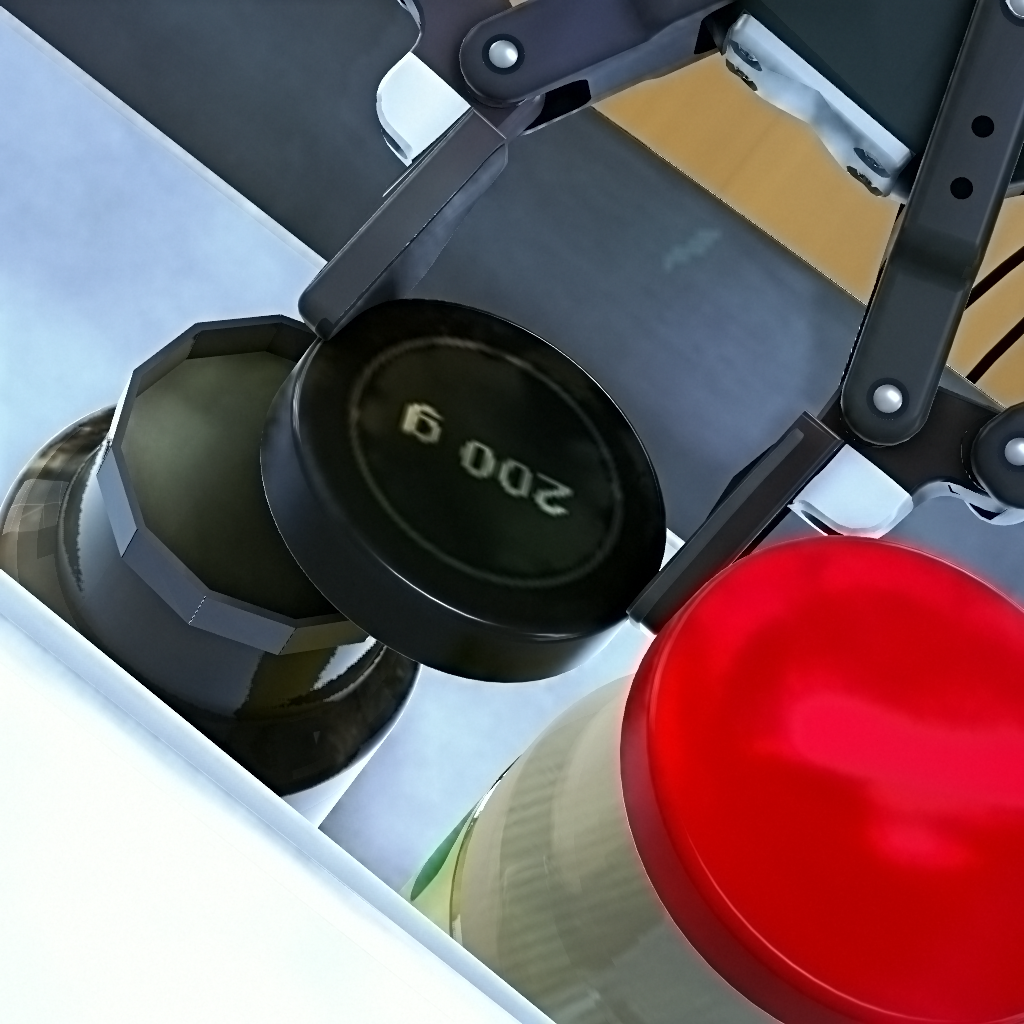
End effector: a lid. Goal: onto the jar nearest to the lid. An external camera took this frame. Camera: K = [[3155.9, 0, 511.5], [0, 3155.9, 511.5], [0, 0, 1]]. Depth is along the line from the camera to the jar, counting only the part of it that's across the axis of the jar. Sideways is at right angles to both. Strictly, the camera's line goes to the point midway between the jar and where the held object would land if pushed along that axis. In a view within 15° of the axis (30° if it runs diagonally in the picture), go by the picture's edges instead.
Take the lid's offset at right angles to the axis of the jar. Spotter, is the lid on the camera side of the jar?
Yes
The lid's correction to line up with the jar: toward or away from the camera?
Away
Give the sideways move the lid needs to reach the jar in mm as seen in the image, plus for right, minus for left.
-22.6 mm
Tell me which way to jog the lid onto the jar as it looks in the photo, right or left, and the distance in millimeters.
Left, 22.6 millimeters
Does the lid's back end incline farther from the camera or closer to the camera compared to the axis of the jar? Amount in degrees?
Farther, 10°
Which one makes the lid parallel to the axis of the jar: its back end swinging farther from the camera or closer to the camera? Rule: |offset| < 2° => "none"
Closer
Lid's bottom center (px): (450, 508)
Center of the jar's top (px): (288, 467)
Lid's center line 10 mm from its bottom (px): (481, 467)
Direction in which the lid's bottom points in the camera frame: [-0.45, 0.56, 0.69]
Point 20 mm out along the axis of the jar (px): (330, 397)
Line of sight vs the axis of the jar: 35°
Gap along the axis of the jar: 15.1 mm
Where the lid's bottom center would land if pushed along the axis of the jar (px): (415, 557)
